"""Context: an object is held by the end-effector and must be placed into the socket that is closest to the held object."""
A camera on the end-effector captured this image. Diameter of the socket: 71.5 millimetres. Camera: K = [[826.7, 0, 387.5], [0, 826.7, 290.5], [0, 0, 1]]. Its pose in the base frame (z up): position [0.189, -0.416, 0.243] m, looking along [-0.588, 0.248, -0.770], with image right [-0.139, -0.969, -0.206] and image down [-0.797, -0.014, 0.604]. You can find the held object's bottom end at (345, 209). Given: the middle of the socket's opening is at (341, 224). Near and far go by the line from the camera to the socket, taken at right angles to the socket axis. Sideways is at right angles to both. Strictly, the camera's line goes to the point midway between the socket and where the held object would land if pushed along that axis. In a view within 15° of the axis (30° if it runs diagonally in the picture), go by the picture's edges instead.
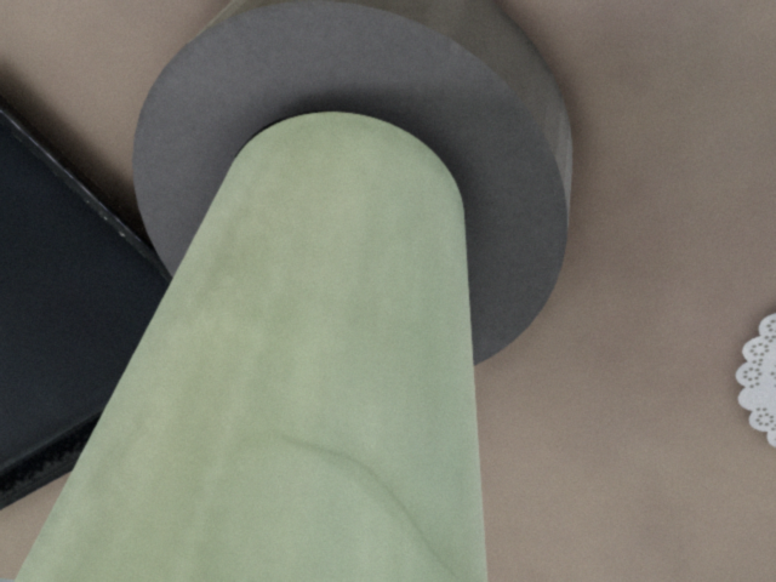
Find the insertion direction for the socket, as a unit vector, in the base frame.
[0.00, 0.00, -1.00]
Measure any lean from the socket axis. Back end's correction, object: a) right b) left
b
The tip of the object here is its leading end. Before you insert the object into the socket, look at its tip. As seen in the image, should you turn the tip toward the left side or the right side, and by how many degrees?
The right side, 8 degrees
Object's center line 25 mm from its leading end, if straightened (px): (320, 260)
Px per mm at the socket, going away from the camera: 2.8
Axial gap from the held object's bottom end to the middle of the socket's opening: 6.4 mm
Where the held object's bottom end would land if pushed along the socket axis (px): (350, 197)
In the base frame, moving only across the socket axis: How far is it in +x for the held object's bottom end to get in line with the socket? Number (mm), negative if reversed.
-9.0
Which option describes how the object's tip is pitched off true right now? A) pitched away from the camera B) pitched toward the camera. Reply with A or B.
B
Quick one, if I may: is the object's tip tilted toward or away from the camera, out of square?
Toward
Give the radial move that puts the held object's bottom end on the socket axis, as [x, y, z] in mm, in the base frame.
[-9.0, 4.4, 0.0]
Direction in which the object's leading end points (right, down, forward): [0.09, -0.70, 0.71]
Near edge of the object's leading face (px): (387, 119)
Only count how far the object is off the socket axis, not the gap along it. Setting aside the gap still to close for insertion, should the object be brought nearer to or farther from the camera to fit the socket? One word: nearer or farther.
farther
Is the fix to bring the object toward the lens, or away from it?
Away from the lens, 10.0 mm.
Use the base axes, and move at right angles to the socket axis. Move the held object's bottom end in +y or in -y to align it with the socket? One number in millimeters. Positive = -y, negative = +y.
-4.4
